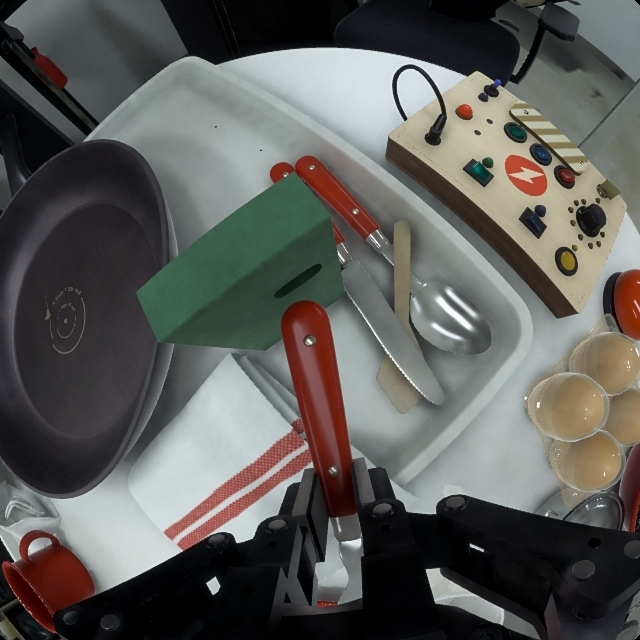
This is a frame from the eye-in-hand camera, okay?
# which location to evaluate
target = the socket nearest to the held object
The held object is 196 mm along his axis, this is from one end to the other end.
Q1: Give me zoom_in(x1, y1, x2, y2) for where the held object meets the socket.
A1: zoom_in(260, 220, 520, 480)
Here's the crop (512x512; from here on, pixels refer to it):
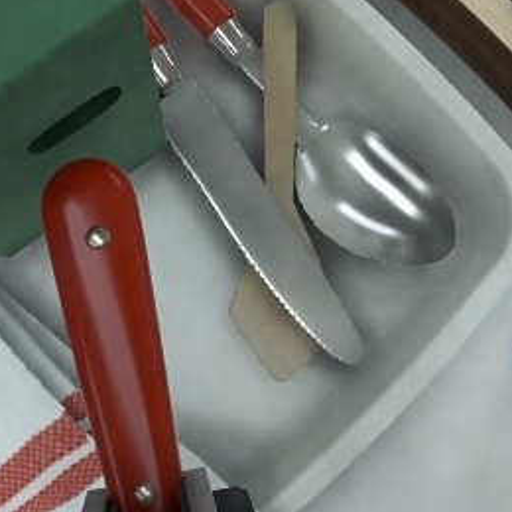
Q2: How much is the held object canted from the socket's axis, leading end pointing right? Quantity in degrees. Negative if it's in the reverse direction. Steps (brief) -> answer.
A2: Leading end at (80, 160)
50 mm back along its center line: (129, 406)
If it were straight, that would be at (222, 366)
The difference has a component of 98.2 px left
At about 5.11 px/mm, that's 98.2 / 5.11 = 19.2 mm
Its back end leans asin(19.2 / 50) = 23° that way, so its leading end points right
Answer: 23
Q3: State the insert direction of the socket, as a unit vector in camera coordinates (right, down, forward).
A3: [-0.56, -0.81, 0.16]
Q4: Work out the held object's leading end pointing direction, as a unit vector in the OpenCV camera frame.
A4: [-0.20, -0.96, 0.19]
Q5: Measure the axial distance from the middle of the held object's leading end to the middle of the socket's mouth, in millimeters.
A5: 6.9 mm
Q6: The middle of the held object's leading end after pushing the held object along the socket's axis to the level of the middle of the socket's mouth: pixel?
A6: (62, 133)
